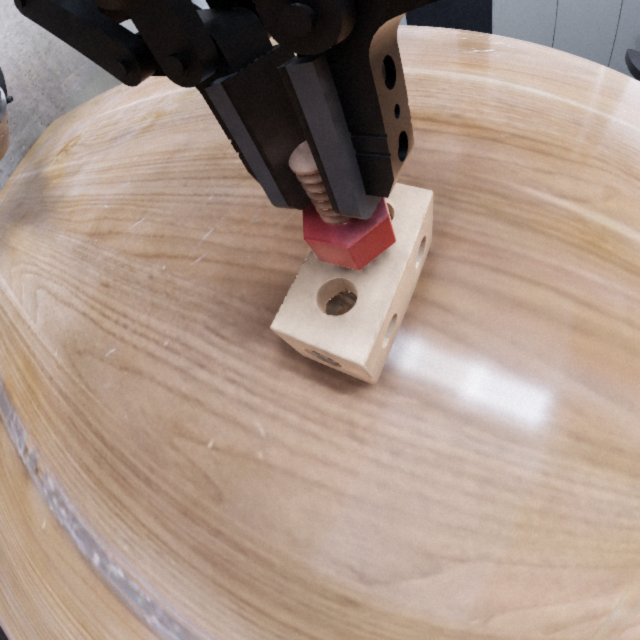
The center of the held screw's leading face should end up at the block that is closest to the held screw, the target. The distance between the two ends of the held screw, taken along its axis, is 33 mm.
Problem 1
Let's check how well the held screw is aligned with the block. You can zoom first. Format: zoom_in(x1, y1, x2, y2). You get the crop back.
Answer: zoom_in(170, 70, 510, 410)
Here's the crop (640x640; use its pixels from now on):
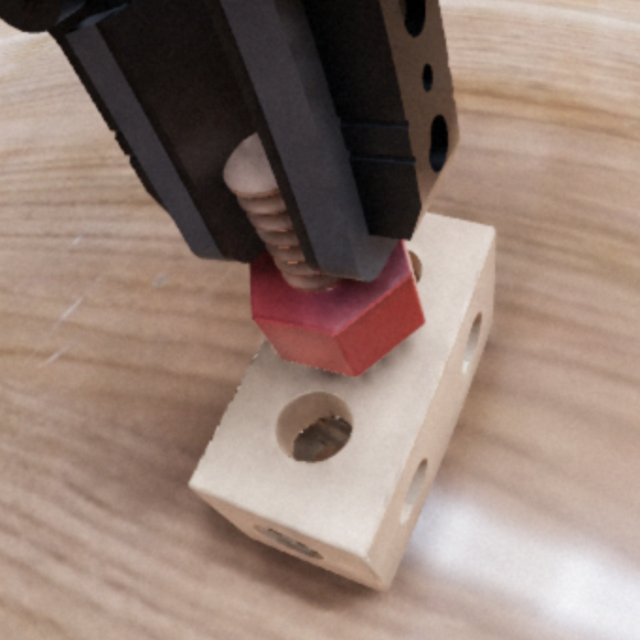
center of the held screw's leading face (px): x=347, y=309
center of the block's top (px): x=352, y=342
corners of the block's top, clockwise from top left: x=341, y=194, x=497, y=225, x=364, y=559, x=183, y=485
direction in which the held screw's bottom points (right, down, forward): [0.36, 0.36, 0.86]
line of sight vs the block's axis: 34°
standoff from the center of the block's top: 2.9 mm
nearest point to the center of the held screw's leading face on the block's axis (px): x=349, y=332
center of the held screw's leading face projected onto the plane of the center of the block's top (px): x=350, y=319
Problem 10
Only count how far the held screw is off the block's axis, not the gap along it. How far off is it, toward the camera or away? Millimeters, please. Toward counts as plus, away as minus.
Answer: -4.4 mm
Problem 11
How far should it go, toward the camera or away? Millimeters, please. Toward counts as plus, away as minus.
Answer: +4.4 mm
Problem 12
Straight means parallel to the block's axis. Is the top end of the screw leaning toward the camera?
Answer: No
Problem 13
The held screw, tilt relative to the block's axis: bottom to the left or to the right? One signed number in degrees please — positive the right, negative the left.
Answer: 6
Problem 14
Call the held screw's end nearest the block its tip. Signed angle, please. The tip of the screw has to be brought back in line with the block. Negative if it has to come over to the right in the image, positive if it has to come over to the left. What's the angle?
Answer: 6°
